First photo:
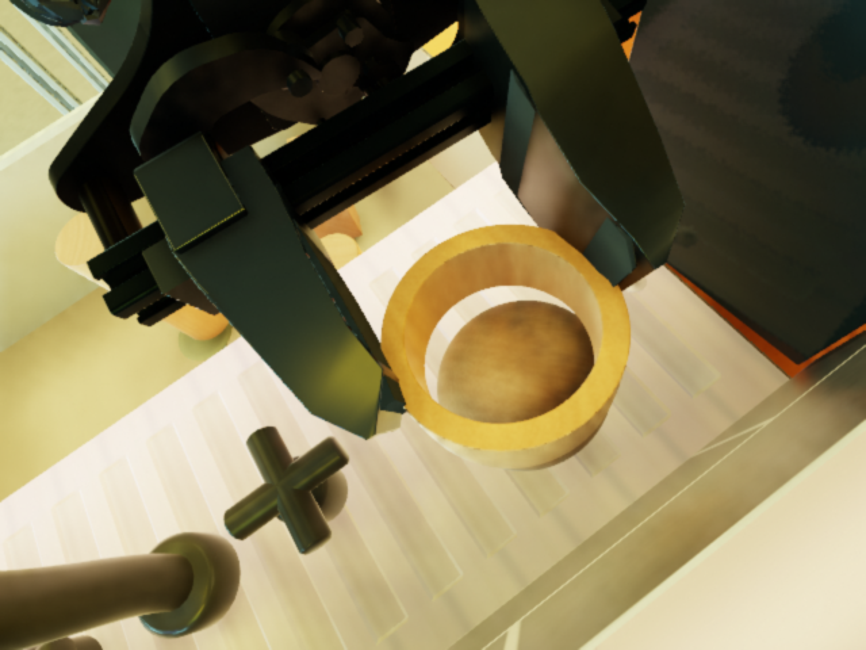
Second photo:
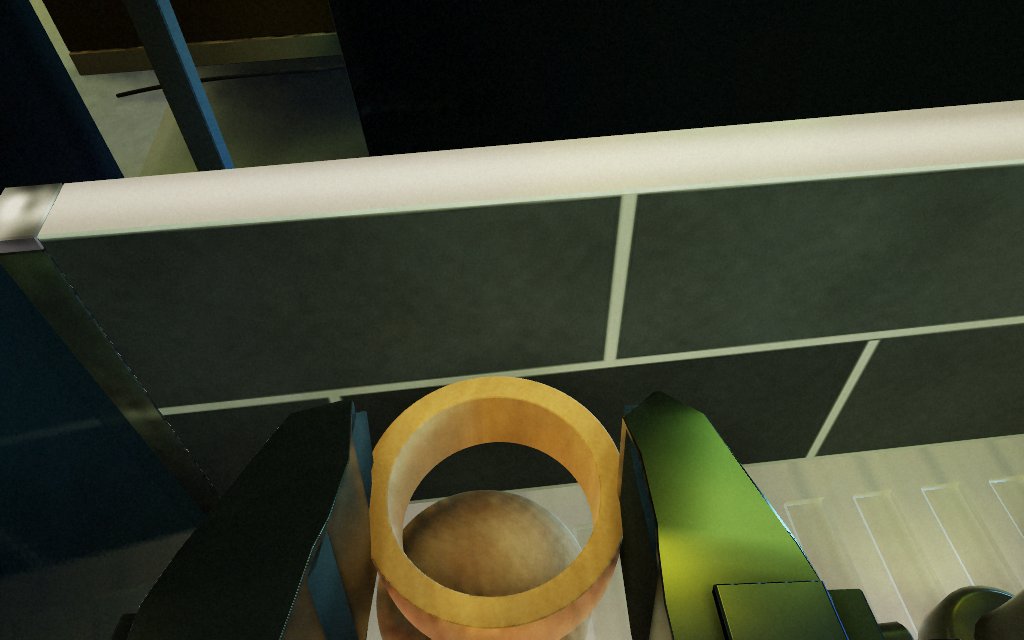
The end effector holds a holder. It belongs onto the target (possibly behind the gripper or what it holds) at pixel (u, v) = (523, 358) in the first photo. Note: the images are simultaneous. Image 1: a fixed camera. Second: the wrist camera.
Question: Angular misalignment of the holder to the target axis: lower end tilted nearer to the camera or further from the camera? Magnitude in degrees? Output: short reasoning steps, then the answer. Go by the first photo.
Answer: If it were straight, the holder would be seen about 18° from end-on
It's seen about 21° from end-on
Its tail end leans 21 - 18 = 3° further from the camera, so its lower end points nearer to the camera
Answer: nearer, 3 deg
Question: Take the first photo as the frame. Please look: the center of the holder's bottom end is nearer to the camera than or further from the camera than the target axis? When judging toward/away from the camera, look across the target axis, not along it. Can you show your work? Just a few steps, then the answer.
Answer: The first photo: lower end at x=506, y=359, target at x=523, y=358
The second photo: lower end at x=497, y=527, target at x=476, y=550
Let g be the gap along the axis, d the offset away from the first photo's camera, and s the offset to the right in the first photo
s ≈ -3.3 mm
In the first photo it looks -0.1 mm out along the axis: 0.31 g + 0.95 d + 0.05 s = -0.1
In the second photo it looks 3.1 mm out along the axis: 0.41 g - 0.73 d + 0.56 s = 3.1
Solving: g = 7.7 mm, d = -2.4 mm
Answer: nearer
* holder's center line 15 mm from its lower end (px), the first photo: x=499, y=327
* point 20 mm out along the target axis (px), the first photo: x=521, y=321
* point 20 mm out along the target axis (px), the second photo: x=467, y=496
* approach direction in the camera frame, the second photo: [0.03, 0.66, 0.75]
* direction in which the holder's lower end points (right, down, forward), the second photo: [0.02, 0.62, 0.78]
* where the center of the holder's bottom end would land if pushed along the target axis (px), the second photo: x=499, y=546
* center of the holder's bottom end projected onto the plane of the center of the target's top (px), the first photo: x=508, y=371
